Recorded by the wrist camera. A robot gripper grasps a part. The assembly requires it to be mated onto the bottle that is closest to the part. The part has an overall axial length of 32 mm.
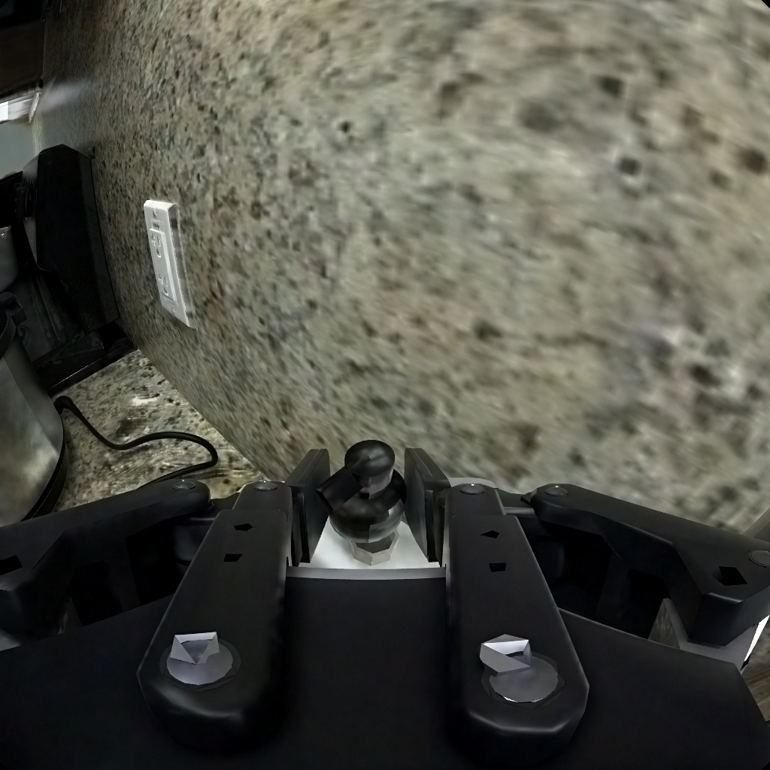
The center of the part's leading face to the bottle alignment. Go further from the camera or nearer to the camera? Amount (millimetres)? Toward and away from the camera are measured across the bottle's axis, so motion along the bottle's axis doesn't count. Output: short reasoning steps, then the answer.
Lower end at (366, 512), bottle at (373, 533)
Gap along the axis ≈ 19.1 mm
Pushed straight on, it lands at (363, 537)
Its miss has a component of 4.6 px nearer to the camera
Scale that way ≈ 2.26 px/mm
Offset = 4.6 / 2.26 = 2.0 mm
=> further, 2.0 mm

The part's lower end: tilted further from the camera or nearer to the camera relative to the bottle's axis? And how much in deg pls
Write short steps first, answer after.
If it were straight, the part would be seen about 31° from end-on
It's seen about 31° from end-on
Its top leans 31 - 31 = 0°
=> 0°

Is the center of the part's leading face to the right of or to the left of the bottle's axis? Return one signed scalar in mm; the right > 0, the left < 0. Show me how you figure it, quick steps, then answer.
Lower end at (366, 512), bottle at (373, 533)
Gap along the axis ≈ 19.1 mm
Pushed straight on, it lands at (363, 537)
Its miss has a component of 9.4 px to the left
Scale that way ≈ 2.62 px/mm
Offset = 9.4 / 2.62 = 3.6 mm
=> -3.6
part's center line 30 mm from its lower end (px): (369, 457)
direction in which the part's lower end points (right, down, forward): [-0.07, 0.77, 0.64]
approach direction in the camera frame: [-0.09, 0.77, 0.63]
